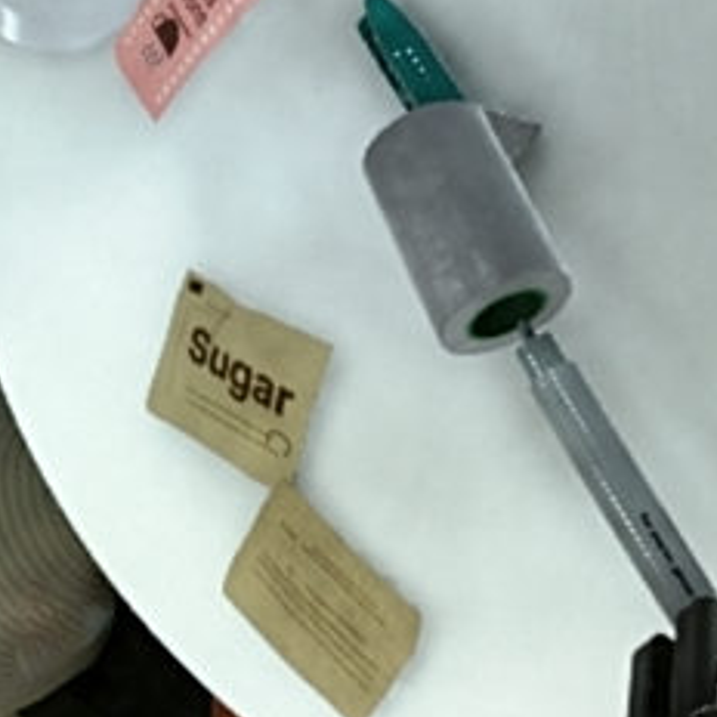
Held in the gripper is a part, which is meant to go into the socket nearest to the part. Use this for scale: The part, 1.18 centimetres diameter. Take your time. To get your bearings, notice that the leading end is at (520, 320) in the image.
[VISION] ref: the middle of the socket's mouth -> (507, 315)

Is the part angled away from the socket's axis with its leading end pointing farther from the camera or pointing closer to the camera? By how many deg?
farther, 1°
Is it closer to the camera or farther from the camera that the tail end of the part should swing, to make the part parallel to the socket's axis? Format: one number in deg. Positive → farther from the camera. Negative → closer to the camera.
1
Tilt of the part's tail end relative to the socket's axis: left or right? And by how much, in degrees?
right, 3°
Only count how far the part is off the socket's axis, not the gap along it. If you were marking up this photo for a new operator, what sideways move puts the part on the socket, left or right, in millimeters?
Left, 1.9 mm
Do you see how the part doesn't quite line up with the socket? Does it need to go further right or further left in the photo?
It needs to go further left.
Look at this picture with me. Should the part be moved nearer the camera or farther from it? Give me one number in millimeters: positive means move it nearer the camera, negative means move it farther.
+3.6 mm
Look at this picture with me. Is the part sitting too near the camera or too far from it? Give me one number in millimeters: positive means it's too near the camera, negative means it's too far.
-3.6 mm
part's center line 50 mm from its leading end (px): (638, 518)
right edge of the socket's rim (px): (542, 297)
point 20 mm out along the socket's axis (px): (548, 395)
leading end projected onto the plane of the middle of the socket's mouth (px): (518, 317)
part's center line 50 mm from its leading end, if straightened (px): (628, 525)
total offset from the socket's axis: 4.1 mm
